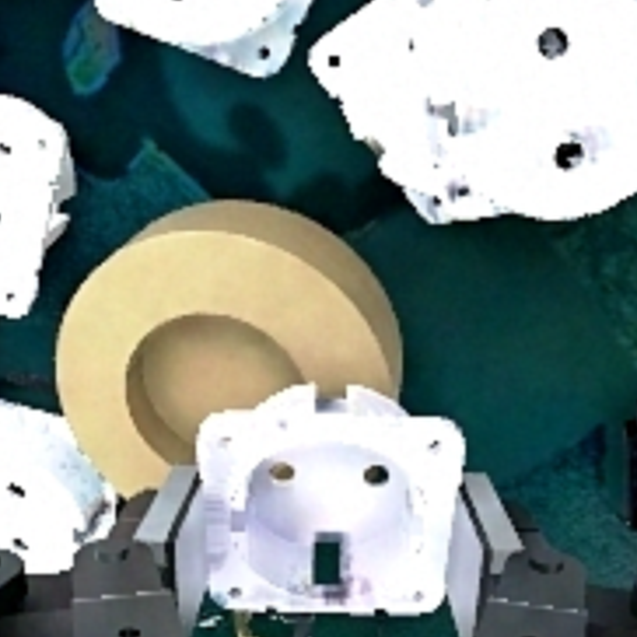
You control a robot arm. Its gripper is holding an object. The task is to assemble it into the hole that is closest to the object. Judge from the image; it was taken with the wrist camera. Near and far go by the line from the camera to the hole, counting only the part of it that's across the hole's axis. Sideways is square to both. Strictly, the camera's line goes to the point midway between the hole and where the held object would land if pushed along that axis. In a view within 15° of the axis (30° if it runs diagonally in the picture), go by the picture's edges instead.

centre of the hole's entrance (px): (215,403)
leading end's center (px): (329,471)
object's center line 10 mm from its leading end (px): (328,499)
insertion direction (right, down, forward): [0.11, -0.50, 0.86]
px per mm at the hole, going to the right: 4.6
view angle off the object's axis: 33.2°
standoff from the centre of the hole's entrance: 10.4 mm
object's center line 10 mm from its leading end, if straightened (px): (321,499)
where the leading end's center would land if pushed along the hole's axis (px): (336,444)

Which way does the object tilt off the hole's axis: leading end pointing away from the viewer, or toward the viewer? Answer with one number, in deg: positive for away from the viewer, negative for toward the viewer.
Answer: 3.9

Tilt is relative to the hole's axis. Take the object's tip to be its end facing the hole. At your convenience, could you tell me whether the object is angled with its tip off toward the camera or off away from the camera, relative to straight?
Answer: Away

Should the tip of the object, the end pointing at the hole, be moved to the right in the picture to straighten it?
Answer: Yes

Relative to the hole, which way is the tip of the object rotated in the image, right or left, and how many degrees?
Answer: Left, 7.7 degrees

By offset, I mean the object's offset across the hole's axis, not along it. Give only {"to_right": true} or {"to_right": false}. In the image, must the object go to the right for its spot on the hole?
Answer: {"to_right": false}

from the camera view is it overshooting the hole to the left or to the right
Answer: to the right
